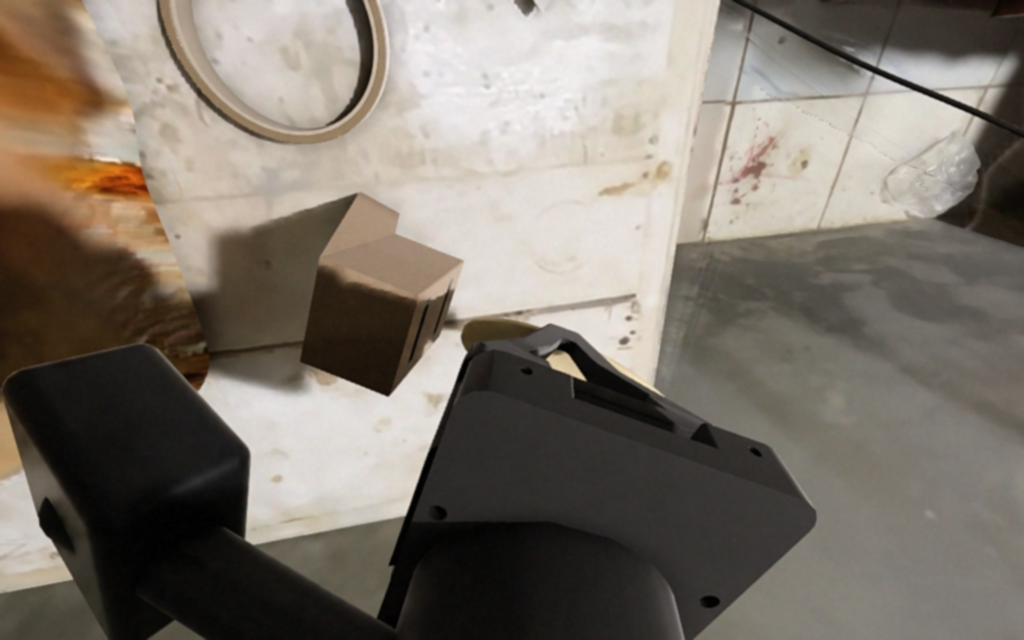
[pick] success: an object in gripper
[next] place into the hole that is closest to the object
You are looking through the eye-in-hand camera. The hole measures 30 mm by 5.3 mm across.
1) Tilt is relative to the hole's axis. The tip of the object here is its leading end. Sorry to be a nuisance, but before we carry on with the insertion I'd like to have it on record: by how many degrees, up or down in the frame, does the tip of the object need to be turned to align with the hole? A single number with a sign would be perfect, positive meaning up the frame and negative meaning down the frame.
-3°
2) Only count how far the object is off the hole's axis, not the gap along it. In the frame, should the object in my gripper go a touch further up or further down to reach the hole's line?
down
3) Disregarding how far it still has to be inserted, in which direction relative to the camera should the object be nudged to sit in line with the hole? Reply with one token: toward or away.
away
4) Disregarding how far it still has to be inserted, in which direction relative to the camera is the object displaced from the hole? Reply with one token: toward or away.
toward
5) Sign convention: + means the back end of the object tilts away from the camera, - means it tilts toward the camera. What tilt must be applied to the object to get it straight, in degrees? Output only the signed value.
+3
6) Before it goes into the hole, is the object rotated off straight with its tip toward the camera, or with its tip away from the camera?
It's rotated with its tip away from the camera.
